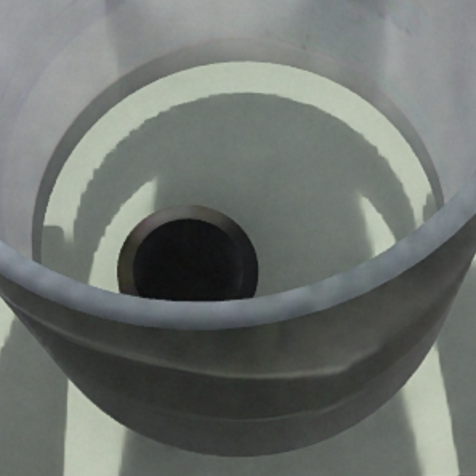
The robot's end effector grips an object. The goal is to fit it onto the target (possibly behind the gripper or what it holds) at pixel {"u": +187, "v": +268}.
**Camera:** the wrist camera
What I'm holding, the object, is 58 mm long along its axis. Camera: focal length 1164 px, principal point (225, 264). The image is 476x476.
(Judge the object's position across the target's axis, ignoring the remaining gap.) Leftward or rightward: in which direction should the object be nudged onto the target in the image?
Leftward
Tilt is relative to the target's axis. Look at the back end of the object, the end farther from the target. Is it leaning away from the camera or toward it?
Toward it
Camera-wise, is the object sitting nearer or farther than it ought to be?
farther
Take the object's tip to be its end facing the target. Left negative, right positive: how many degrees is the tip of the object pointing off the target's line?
6°
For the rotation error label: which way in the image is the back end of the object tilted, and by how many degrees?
Left, 6°
